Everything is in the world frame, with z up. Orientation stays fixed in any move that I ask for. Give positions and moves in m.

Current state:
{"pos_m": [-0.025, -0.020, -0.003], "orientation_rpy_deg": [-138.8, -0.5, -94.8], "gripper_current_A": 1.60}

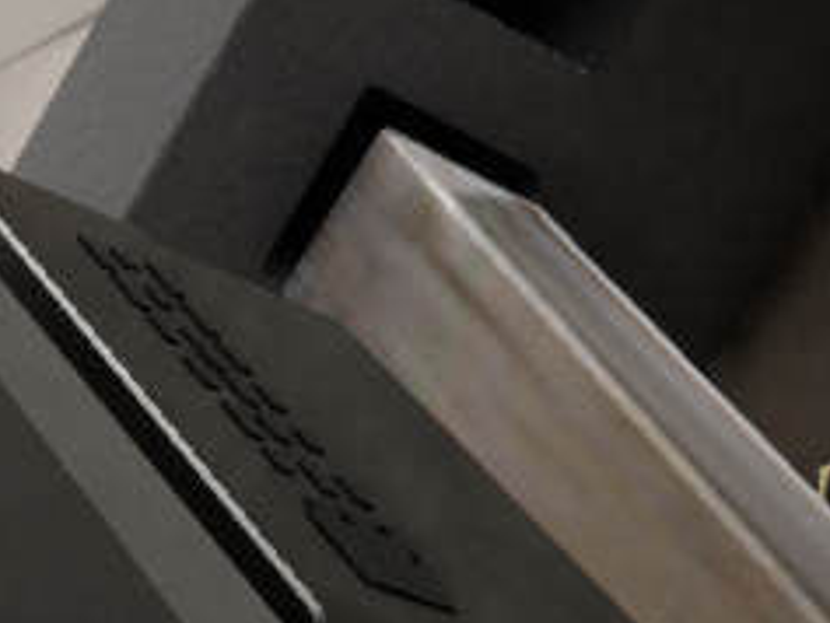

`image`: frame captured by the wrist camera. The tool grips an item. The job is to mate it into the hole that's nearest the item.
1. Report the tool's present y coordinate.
-0.020
